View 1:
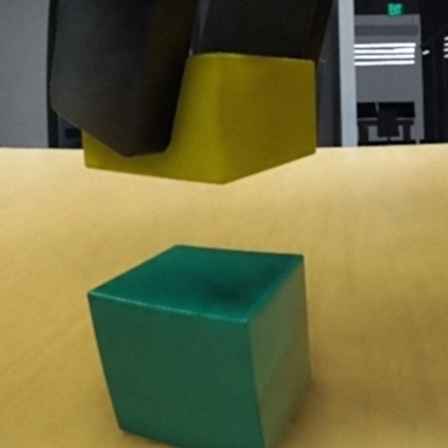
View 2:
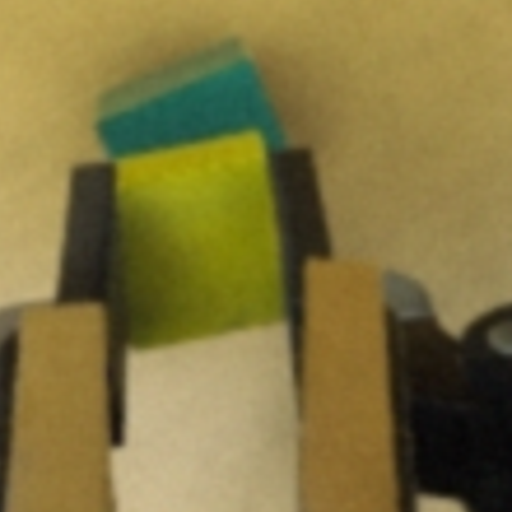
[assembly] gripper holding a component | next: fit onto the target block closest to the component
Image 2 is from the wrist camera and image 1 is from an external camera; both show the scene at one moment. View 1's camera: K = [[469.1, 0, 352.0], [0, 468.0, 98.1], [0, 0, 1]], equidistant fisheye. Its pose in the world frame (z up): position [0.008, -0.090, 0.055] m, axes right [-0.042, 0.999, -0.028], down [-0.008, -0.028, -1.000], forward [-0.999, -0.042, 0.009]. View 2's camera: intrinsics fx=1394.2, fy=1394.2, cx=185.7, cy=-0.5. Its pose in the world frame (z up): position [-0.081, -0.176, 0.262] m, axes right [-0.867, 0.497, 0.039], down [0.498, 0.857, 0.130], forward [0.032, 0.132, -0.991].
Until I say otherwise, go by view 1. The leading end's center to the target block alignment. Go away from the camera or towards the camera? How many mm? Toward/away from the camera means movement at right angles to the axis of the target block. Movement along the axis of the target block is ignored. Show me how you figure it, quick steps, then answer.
View 1: leading end at (203, 162), target block at (202, 273)
View 2: leading end at (196, 223), target block at (202, 163)
Let g be the gap along the axis, d the offset away from view 1's camera, and s the offset to the right in view 1
s ≈ 1.5 mm
In view 1 it looks 16.3 mm out along the axis: 0.94 g + 0.34 d = 16.3
In view 2 it looks -2.9 mm across the axis (right is positive): 0.77 d + 0.64 s = -2.9
Solving: g = 19.2 mm, d = -5.0 mm
Answer: Away, 5.0 mm

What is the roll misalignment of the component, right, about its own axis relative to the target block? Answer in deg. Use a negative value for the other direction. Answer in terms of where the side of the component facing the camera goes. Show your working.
Across its leading end, its midline runs from (143, 157) to (279, 168)
Matched to the target block, that would run from (133, 159) to (286, 164)
So it's rolled about 11° left
Answer: -11

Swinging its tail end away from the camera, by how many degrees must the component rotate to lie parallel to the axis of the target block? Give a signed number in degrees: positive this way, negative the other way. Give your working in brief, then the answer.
If it were straight, the component would be seen about 83° from end-on
It's seen about 81° from end-on
Its tail end leans 83 - 81 = 2° towards the camera, so its leading end points away from the camera
Answer: +2

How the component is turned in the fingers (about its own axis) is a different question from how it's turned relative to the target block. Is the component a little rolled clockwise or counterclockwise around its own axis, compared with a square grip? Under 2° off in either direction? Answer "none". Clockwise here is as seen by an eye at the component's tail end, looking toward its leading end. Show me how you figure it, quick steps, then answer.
Across its leading end, its midline runs from (143, 157) to (279, 168)
Square in the fingers, that would run from (149, 156) to (273, 169)
So it's rolled about 6° counterclockwise
Answer: Counterclockwise

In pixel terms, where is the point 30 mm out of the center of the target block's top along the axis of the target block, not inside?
(191, 91)

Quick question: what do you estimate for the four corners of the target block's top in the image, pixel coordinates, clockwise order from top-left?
(83, 291), (175, 242), (305, 252), (247, 321)

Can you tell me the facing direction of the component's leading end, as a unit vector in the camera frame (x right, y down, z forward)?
[0.02, 1.00, 0.03]

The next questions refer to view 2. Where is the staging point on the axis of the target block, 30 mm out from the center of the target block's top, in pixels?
(212, 213)

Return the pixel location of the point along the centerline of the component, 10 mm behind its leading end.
(197, 244)

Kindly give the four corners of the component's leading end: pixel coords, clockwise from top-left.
(100, 162), (259, 129), (291, 284), (135, 316)

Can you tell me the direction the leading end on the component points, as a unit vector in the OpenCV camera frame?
[-0.01, -0.16, 0.99]

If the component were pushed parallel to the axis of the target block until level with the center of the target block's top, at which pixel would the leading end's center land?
(191, 191)

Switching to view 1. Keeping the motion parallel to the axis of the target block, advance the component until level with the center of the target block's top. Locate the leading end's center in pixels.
(213, 283)

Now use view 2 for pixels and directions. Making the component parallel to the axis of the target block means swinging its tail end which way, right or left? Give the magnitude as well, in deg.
Right, 2°
